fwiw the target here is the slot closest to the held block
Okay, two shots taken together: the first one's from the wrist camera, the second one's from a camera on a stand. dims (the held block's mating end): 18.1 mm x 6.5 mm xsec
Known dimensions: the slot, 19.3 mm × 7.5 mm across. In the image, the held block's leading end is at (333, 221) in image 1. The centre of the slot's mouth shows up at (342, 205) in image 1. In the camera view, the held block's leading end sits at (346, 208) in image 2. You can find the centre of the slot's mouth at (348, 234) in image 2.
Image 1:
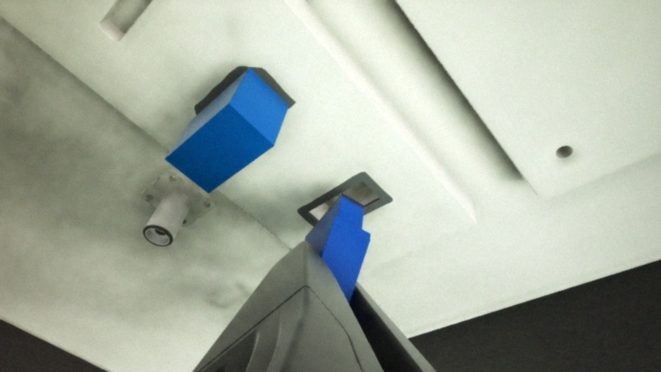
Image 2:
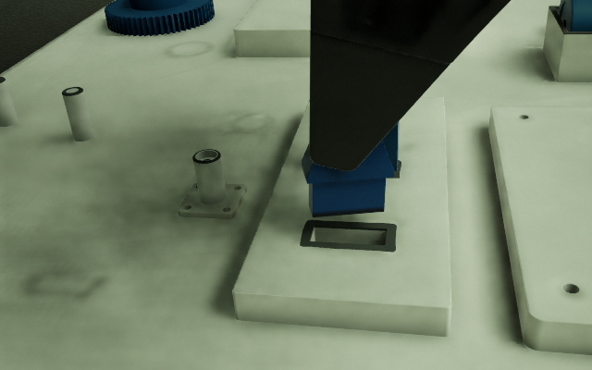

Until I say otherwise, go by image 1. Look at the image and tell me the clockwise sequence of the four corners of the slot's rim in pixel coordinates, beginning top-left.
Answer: (307, 212), (362, 180), (380, 199), (325, 228)

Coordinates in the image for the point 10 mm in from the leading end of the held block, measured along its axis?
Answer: (328, 250)

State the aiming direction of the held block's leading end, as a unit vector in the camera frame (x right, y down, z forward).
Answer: [0.13, -0.60, 0.79]

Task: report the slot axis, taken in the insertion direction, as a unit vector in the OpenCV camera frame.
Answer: [0.12, -0.65, 0.75]

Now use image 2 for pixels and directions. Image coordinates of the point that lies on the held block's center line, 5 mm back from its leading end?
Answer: (346, 190)

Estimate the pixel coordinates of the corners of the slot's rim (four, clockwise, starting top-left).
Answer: (313, 224), (387, 228), (385, 245), (308, 241)

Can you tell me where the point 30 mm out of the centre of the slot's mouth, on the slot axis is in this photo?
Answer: (345, 129)

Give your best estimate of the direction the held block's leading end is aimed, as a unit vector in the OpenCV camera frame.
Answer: [0.02, 0.89, 0.47]

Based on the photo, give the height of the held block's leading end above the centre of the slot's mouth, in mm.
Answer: 7.0 mm

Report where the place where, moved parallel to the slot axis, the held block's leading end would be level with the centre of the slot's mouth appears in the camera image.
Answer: (346, 231)

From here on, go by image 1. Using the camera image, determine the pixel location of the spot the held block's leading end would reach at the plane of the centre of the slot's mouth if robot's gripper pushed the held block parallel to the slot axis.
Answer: (336, 203)

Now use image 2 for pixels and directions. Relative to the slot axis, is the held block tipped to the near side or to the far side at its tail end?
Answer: far side

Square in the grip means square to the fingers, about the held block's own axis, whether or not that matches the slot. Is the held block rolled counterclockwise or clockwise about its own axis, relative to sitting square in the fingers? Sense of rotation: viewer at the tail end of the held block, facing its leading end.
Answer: counterclockwise

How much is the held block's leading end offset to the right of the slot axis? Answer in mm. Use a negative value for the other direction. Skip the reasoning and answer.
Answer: -0.4

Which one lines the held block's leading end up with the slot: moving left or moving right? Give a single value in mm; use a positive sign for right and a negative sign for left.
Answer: +0.4

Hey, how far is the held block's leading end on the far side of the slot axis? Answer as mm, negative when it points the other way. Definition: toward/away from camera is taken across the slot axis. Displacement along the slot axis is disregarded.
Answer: +1.8

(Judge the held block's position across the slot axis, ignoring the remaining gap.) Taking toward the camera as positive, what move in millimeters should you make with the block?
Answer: 1.8 mm

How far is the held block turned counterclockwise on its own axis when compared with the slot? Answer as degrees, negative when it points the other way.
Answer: +18

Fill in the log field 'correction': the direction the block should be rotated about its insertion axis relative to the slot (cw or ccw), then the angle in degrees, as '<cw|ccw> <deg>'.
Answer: cw 18

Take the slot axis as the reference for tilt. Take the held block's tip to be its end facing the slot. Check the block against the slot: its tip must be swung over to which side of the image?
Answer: Right

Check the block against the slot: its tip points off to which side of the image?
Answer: Left
